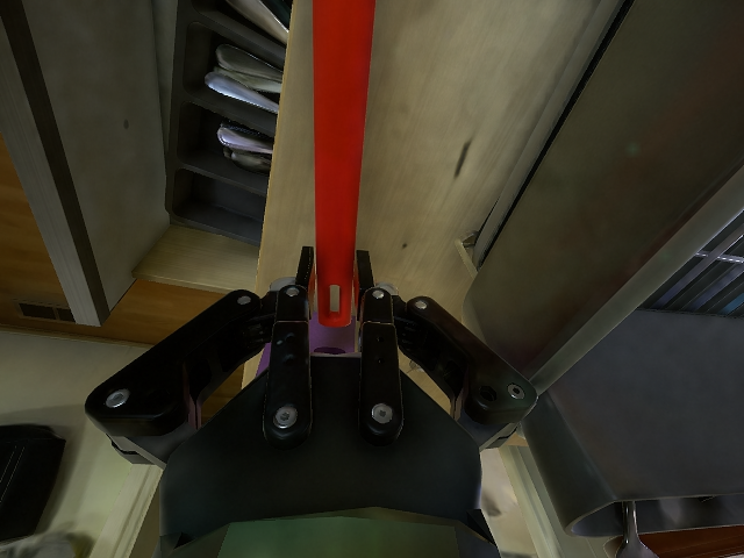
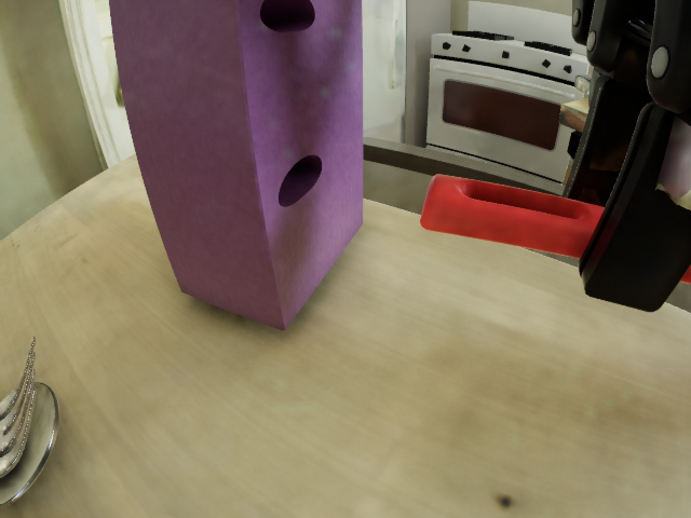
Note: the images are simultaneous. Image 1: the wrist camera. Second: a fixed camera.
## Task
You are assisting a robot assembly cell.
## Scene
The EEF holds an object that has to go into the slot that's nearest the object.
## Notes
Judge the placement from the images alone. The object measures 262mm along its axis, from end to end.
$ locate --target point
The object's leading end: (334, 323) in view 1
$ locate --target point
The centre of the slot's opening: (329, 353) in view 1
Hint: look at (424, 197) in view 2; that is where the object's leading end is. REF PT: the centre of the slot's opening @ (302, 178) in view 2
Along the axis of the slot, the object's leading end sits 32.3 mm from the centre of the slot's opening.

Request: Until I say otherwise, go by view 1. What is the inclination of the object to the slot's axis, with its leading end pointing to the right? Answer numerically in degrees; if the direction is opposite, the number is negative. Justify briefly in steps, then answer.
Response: Leading end at (334, 323)
50 mm back along its center line: (336, 262)
If it were straight, that would be at (341, 263)
The difference has a component of 5.3 px to the left
At about 1.82 px/mm, that's 5.3 / 1.82 = 2.9 mm
Its back end leans asin(2.9 / 50) = 3° that way, so its leading end points to the right
Final answer: 3
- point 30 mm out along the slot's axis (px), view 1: (332, 325)
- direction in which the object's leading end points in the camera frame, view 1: [-0.10, 0.77, 0.63]
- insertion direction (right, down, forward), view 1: [-0.16, 0.76, 0.62]
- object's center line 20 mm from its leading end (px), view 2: (510, 212)
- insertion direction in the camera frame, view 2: [-0.92, -0.22, 0.33]
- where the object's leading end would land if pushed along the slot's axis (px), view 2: (300, 177)
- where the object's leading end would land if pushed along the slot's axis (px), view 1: (330, 353)
